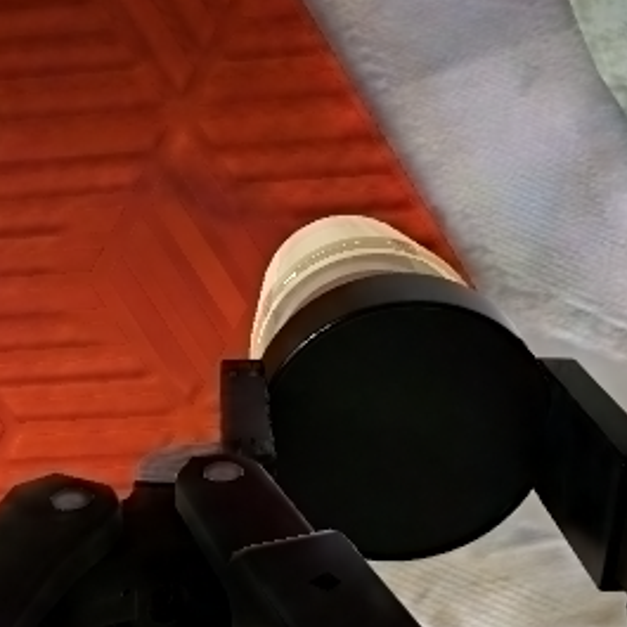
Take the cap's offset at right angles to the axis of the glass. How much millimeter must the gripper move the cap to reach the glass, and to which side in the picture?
1.9 mm to the left
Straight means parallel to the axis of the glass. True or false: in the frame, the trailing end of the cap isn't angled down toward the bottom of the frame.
False
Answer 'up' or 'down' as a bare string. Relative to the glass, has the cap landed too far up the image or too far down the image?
down
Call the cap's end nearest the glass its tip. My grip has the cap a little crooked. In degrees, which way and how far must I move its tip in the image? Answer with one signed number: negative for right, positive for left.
-5°
